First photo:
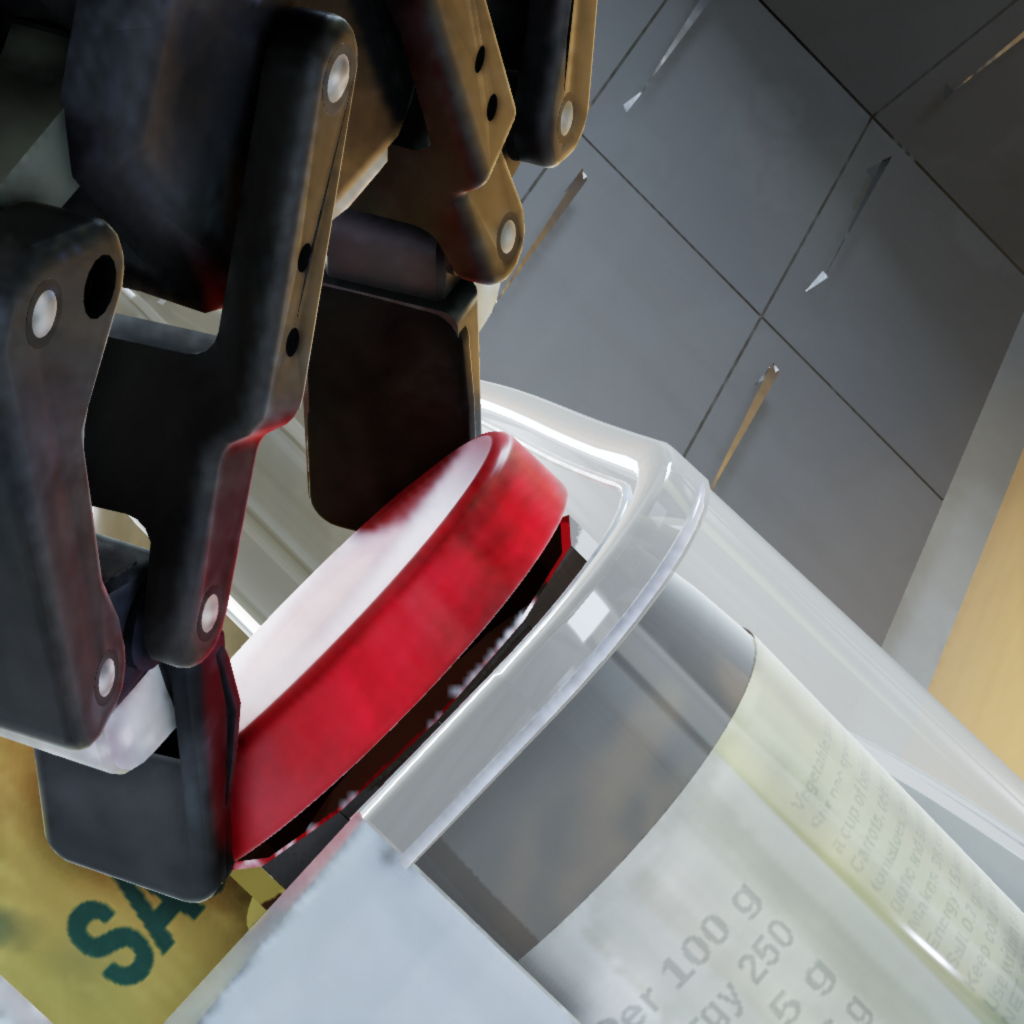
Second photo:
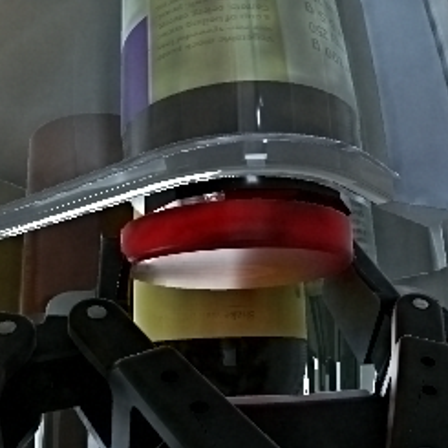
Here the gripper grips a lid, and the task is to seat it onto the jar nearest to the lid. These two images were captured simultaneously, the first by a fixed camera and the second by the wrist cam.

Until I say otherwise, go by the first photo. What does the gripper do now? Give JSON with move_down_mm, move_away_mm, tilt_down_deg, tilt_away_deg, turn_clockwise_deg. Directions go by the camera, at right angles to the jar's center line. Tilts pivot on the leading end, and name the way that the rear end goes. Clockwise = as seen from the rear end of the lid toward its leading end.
{"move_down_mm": -0.9, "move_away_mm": -4.3, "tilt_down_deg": 1, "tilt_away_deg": -1, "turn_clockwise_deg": 0}
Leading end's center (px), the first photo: (376, 681)
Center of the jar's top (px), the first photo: (396, 689)
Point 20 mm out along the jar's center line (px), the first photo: (273, 572)
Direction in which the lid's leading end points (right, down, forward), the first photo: [0.70, 0.70, 0.15]
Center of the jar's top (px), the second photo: (246, 223)
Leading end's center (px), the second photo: (236, 233)
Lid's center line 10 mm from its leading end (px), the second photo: (237, 268)
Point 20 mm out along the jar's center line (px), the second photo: (251, 296)
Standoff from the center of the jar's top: 1.7 mm
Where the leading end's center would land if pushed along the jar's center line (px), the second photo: (236, 227)
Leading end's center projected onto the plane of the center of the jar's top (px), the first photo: (386, 690)
